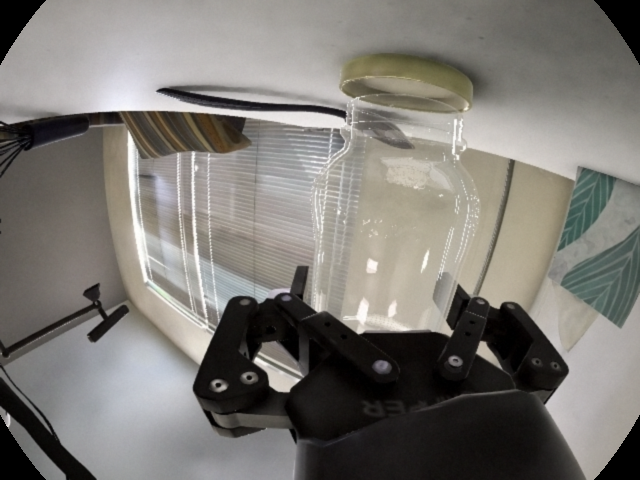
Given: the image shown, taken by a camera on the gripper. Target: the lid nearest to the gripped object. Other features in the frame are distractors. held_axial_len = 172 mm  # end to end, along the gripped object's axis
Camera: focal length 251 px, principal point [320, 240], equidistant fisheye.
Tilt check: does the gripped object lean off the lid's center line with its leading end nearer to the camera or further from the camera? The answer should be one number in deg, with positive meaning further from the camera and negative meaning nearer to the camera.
+3
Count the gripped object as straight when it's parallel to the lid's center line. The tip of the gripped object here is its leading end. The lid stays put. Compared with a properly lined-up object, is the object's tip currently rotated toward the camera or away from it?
The tip is rotated 3° away from the camera.
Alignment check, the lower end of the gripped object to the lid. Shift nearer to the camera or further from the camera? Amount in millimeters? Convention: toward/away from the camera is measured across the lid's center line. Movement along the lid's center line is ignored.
Can't tell exactly from this view: probably between 6.0 mm nearer and 4.0 mm further. A closer look or another angle would help.
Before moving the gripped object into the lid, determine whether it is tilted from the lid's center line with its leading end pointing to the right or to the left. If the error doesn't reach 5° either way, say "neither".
neither
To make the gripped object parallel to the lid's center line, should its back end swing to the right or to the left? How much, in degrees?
Left, 2°
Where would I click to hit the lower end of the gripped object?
[405, 110]
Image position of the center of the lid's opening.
[405, 97]
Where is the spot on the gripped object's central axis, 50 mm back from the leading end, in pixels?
[396, 206]
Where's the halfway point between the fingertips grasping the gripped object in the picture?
[372, 273]
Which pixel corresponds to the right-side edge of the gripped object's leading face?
[461, 118]
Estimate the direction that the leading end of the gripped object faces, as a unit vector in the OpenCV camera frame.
[0.07, -0.95, -0.30]
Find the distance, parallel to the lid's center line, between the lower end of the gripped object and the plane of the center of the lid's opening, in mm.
5.9 mm
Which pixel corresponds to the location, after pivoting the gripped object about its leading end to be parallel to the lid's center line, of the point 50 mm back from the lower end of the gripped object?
[392, 204]
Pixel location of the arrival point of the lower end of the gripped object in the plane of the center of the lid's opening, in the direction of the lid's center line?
[406, 99]
